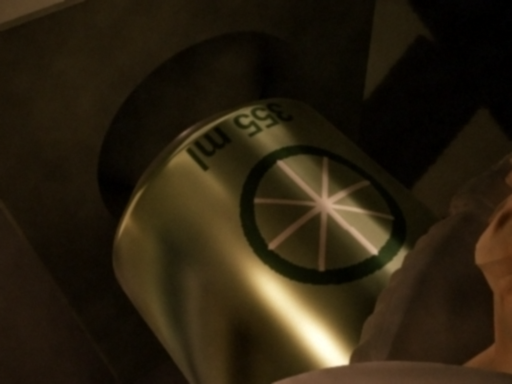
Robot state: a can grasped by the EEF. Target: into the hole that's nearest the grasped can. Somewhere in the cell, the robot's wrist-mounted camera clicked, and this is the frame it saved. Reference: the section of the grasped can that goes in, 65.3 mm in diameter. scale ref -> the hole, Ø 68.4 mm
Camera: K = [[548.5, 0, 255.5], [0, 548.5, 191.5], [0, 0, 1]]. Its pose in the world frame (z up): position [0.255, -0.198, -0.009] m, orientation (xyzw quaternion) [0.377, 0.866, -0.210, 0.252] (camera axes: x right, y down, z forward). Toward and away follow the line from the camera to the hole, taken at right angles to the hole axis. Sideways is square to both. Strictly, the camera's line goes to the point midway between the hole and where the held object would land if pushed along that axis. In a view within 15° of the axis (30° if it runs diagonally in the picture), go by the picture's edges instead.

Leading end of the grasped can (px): [206, 183]
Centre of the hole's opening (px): [215, 145]
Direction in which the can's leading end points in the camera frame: [-0.62, -0.64, 0.45]
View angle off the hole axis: 49.9 degrees
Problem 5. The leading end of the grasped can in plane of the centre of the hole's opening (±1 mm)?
No
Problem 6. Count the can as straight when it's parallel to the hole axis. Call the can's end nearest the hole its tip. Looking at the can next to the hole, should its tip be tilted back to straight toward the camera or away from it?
Its tip should be tilted back away from the camera.
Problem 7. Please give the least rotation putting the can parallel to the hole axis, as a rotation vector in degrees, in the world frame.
[8, 0, 0]
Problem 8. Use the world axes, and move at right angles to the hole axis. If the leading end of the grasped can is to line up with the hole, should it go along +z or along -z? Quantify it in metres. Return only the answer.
-z, 0.0068 m
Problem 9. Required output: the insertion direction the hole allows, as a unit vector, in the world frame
[0.00, -1.00, 0.00]
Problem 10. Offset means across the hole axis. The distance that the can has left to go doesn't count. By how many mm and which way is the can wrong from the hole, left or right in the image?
8.5 mm left
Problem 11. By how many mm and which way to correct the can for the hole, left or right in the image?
8.5 mm right
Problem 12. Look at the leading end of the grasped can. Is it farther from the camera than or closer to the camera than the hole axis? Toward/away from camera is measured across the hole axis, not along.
Closer
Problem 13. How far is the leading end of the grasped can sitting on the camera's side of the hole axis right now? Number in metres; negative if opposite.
0.0040
